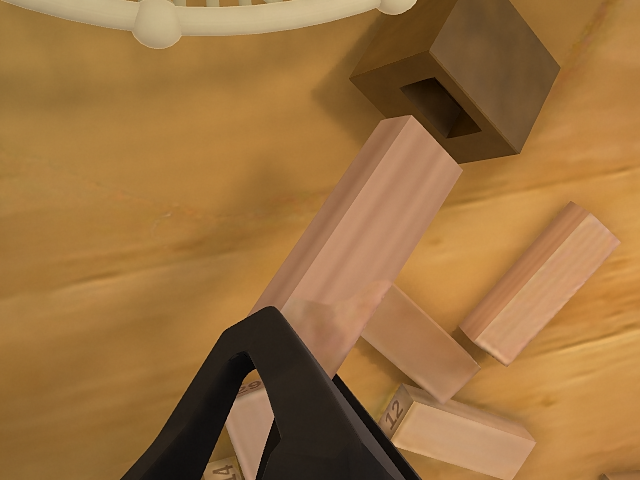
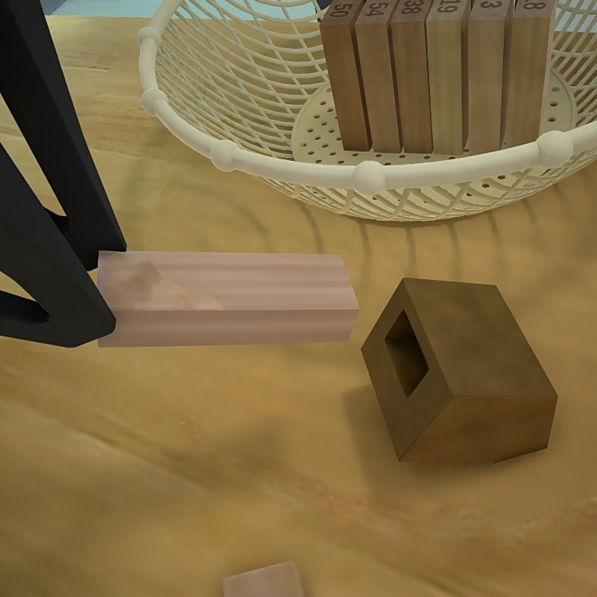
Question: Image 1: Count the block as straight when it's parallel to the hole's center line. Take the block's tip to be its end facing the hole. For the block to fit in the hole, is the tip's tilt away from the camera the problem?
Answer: No

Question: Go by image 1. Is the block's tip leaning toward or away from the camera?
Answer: It's leaning toward the camera.

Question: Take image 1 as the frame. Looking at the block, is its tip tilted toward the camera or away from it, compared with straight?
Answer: toward

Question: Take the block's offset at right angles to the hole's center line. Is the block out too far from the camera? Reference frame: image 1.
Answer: No

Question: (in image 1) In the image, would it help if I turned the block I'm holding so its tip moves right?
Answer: No

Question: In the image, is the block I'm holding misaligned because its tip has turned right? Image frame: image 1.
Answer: Yes

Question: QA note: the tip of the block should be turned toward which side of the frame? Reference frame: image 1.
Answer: Left

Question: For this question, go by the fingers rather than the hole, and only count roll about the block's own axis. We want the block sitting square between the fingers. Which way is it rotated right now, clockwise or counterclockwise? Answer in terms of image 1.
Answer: Right now it's rotated counterclockwise, by 8°.

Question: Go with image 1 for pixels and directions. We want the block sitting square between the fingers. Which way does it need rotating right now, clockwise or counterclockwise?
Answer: It needs rotating clockwise, by 8°.
